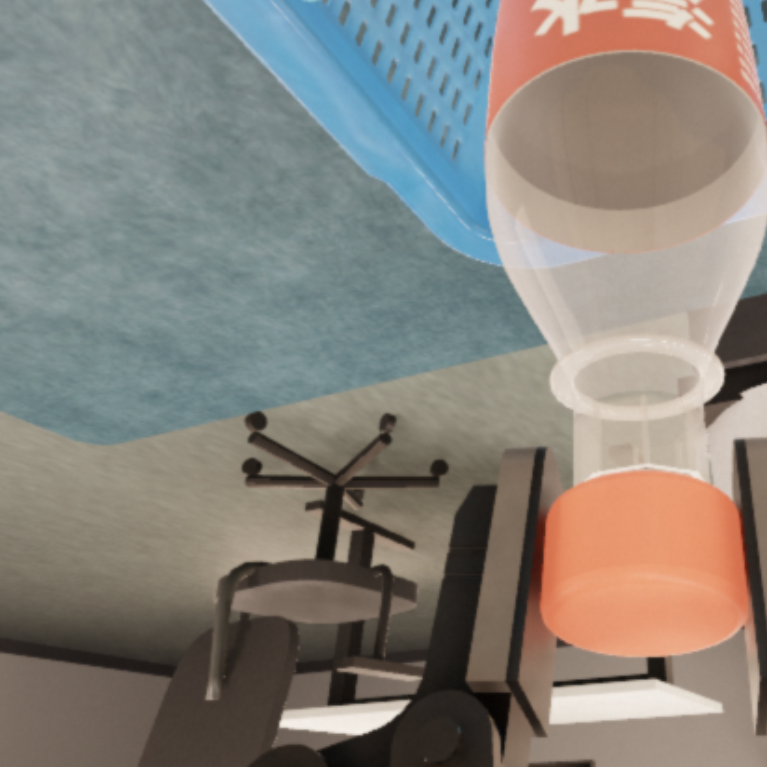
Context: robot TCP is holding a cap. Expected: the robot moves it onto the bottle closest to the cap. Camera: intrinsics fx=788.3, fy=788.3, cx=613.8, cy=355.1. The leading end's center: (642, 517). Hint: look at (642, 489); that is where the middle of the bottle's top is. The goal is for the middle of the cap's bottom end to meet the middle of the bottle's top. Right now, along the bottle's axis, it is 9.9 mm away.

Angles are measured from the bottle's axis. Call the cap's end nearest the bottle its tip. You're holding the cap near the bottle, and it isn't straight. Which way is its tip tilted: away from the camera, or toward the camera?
away
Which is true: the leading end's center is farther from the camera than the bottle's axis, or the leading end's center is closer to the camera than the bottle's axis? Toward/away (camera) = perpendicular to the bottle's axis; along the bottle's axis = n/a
closer
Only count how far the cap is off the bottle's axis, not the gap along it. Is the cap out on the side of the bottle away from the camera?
No
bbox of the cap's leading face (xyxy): [547, 465, 738, 559]
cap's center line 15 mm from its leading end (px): (644, 612)
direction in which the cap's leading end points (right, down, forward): [0.00, -0.76, 0.65]
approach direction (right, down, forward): [-0.03, -0.87, 0.50]
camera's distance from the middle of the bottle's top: 14.1 cm
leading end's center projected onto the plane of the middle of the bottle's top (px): (639, 457)
